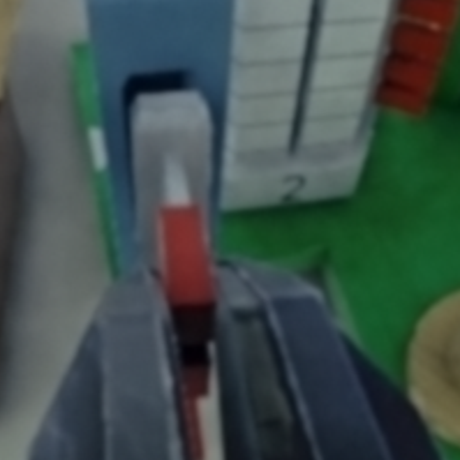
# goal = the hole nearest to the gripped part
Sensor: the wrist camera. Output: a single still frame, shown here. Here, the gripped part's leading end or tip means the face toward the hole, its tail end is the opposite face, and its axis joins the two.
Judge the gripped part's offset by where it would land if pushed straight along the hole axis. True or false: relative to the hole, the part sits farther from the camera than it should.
True

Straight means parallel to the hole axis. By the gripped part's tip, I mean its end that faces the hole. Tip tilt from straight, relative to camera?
14.1° away from the camera.
